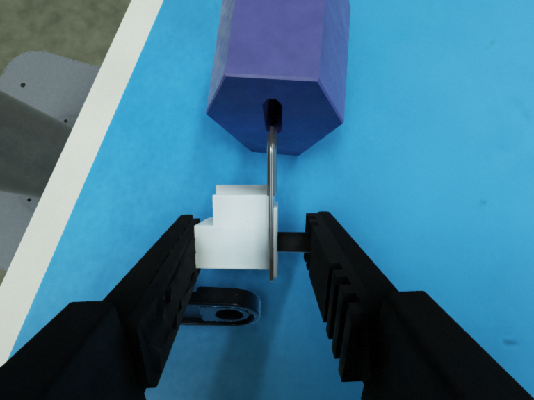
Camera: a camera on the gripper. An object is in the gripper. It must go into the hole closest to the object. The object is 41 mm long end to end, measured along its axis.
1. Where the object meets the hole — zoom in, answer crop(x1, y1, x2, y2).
crop(120, 40, 390, 310)
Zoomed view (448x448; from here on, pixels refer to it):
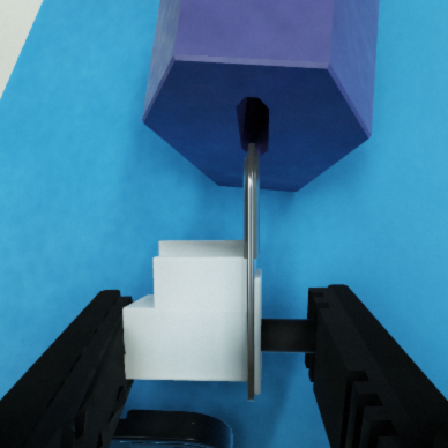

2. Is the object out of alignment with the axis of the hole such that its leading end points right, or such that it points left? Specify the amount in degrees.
6° left

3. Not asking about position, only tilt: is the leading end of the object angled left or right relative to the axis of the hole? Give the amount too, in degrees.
6° left

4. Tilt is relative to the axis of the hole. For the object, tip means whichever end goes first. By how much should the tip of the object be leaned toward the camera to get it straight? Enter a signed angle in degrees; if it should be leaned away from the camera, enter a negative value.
-13°

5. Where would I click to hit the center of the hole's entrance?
(253, 130)

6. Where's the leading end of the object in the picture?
(252, 144)

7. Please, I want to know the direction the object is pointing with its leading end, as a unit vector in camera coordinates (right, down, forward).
[0.00, -1.00, -0.09]

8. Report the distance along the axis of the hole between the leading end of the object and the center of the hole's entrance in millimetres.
3.8 mm

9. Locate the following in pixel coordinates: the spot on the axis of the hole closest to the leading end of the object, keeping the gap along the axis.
(251, 151)

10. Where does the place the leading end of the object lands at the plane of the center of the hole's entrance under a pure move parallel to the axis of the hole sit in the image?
(254, 123)

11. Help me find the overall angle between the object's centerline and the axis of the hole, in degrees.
14
